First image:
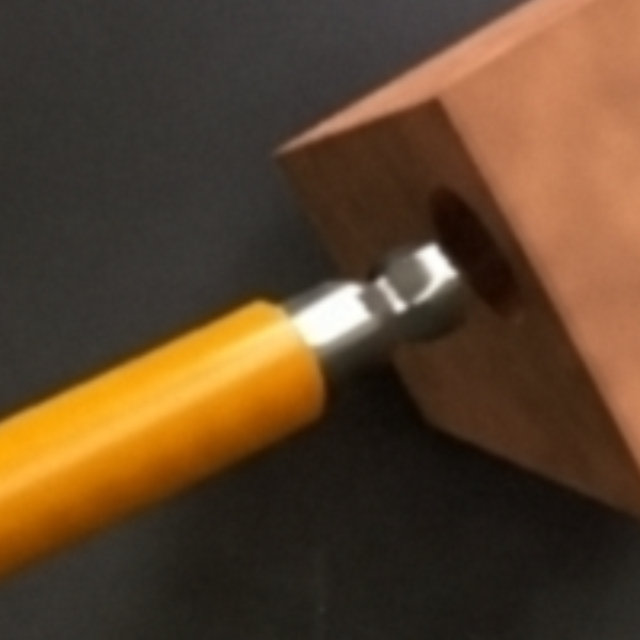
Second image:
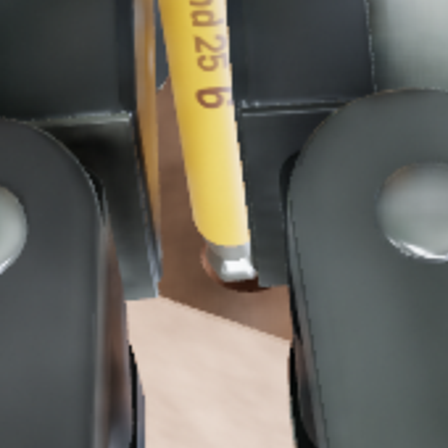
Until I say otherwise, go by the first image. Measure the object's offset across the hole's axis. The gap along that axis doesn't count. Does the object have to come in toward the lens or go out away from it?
out
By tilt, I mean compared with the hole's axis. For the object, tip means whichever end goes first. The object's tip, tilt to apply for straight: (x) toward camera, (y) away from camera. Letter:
x
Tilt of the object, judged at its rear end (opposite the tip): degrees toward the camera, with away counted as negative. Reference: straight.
13.8°
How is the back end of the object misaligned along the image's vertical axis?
Tilted up
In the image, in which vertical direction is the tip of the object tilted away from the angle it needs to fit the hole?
Down
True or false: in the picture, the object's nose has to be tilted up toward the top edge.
True
